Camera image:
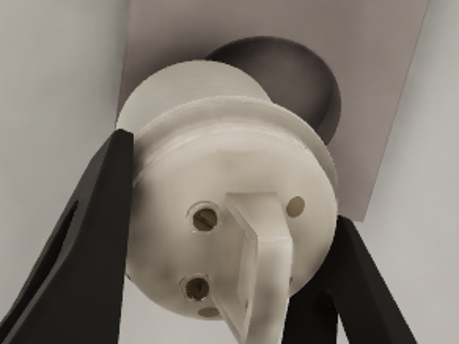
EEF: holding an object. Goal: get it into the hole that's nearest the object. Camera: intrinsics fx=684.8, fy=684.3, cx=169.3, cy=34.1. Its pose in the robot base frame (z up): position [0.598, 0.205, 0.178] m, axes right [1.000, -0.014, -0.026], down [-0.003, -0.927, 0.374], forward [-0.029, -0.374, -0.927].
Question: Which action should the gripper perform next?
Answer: Tilt the object's back end 9.2 degrees to the left, pivoting on its leading end. Shift the object 16.7 mm to the right. Then guide it straight in.
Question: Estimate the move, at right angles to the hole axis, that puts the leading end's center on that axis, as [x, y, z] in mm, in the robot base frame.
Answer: [16.6, 2.3, 0.0]
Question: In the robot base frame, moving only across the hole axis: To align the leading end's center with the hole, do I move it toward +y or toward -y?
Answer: +y
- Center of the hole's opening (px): [260, 110]
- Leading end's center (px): [195, 134]
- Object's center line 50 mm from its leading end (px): [242, 265]
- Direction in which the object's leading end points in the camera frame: [-0.13, -0.34, 0.93]
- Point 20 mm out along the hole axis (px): [268, 152]
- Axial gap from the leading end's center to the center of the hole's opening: 8.0 mm
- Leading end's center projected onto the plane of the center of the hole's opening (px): [195, 118]
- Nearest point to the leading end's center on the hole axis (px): [263, 126]
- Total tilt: 9.2 degrees
